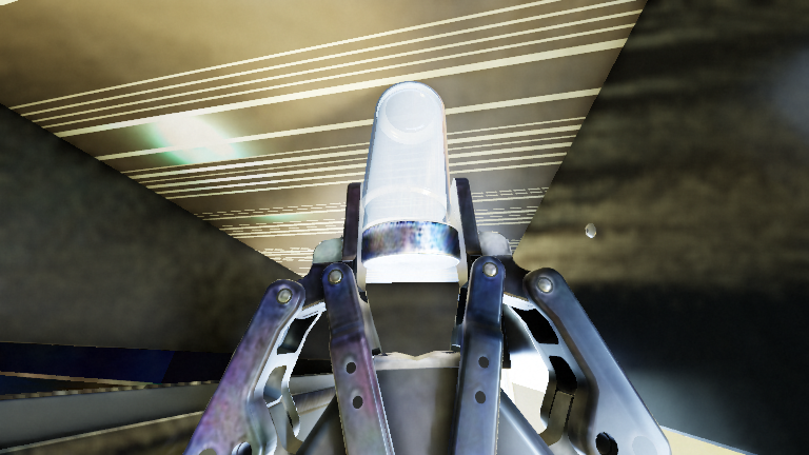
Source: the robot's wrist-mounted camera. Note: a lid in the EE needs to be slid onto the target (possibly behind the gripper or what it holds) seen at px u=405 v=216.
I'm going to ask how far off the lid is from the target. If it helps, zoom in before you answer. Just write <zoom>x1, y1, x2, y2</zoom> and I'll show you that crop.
<zoom>320, 140, 490, 310</zoom>
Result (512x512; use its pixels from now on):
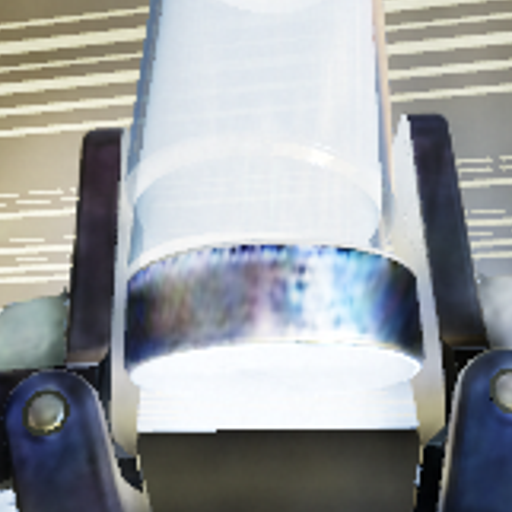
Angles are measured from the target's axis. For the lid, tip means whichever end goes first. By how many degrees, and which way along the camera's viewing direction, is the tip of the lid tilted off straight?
10° toward the camera
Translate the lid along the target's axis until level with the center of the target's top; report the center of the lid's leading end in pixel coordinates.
[272, 241]
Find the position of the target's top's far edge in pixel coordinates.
[255, 292]
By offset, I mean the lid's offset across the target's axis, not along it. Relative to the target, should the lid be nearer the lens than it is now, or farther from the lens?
Nearer
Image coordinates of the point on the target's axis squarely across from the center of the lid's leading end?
[254, 280]
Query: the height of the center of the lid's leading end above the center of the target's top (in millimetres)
9 mm
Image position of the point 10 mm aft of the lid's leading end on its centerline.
[272, 352]
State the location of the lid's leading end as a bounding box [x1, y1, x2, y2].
[124, 237, 416, 325]
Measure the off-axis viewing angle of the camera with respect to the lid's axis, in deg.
73°
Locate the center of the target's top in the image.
[257, 231]
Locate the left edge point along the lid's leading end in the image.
[126, 292]
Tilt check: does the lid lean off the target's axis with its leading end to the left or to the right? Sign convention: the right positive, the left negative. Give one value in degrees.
-4
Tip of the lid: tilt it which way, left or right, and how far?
4° to the right
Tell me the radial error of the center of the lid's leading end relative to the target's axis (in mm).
4 mm
